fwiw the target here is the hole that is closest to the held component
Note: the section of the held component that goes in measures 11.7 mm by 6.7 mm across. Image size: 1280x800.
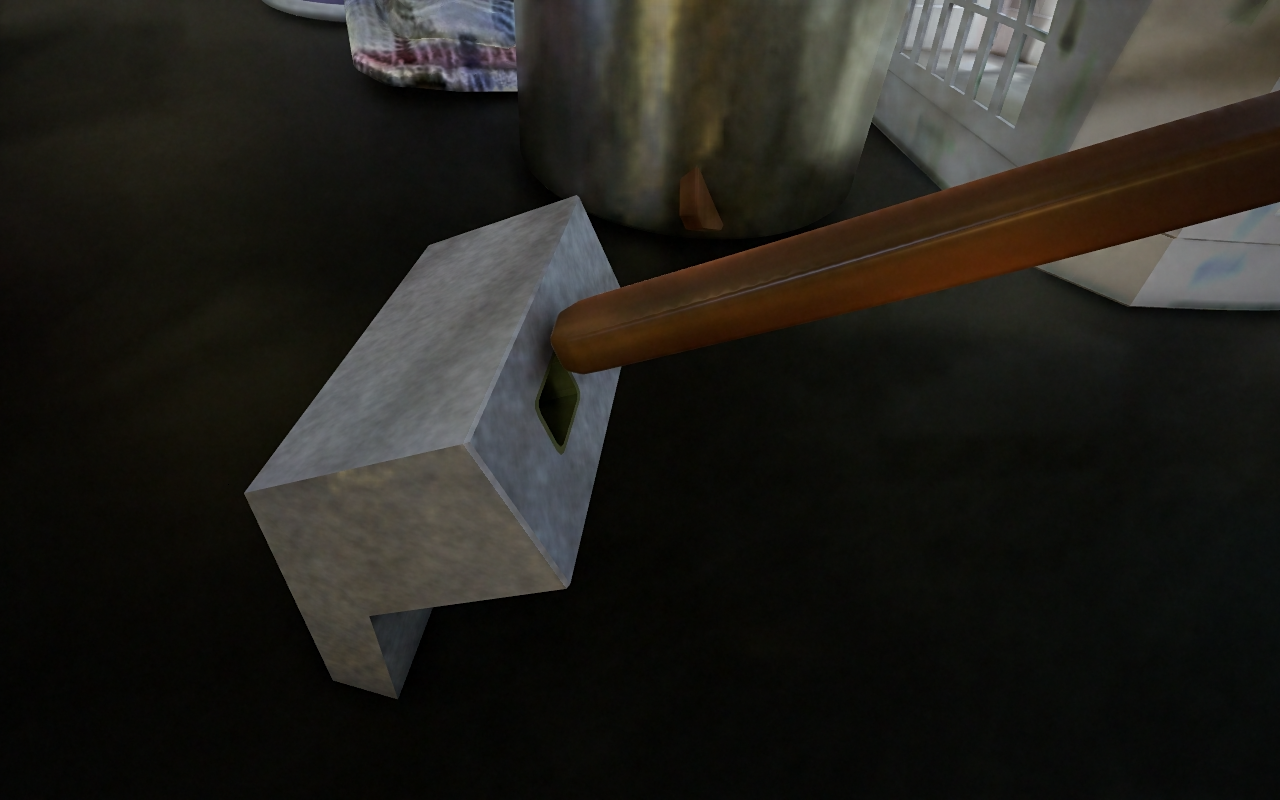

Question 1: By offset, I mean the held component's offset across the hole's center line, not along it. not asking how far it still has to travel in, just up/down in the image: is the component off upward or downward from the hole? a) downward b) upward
b
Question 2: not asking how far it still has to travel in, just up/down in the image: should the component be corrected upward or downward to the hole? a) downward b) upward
a
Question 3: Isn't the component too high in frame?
Yes
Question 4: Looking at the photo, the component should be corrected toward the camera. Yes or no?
Yes
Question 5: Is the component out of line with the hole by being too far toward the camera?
No
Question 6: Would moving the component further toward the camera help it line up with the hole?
Yes
